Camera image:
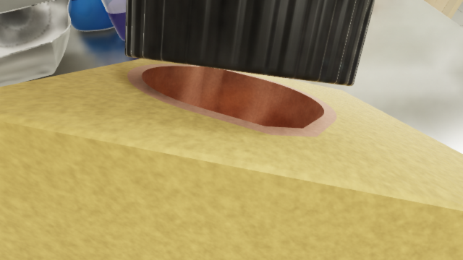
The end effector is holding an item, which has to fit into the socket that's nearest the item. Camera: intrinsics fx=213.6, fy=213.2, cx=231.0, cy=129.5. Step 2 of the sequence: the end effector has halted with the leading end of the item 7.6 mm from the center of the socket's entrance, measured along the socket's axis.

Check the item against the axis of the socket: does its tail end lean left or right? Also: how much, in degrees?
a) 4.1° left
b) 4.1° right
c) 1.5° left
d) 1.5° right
a
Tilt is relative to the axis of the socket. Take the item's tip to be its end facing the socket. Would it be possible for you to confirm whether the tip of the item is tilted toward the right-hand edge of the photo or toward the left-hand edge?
It is tilted toward the right-hand edge.
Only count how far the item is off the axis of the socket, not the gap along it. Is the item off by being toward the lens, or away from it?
Toward the lens, 11.8 mm.
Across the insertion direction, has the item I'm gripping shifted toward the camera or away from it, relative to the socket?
It has shifted toward the camera.
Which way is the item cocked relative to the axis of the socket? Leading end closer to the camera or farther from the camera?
Closer
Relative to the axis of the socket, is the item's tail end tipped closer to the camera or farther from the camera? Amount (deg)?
Farther, 8.1°
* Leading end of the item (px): (239, 71)
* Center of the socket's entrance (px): (235, 86)
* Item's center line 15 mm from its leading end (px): (245, 23)
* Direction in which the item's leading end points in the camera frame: [-0.13, 0.96, 0.27]
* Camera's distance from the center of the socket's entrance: 8.8 cm
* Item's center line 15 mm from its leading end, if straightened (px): (249, 23)
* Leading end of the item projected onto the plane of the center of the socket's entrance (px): (234, 93)
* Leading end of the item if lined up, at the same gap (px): (239, 67)
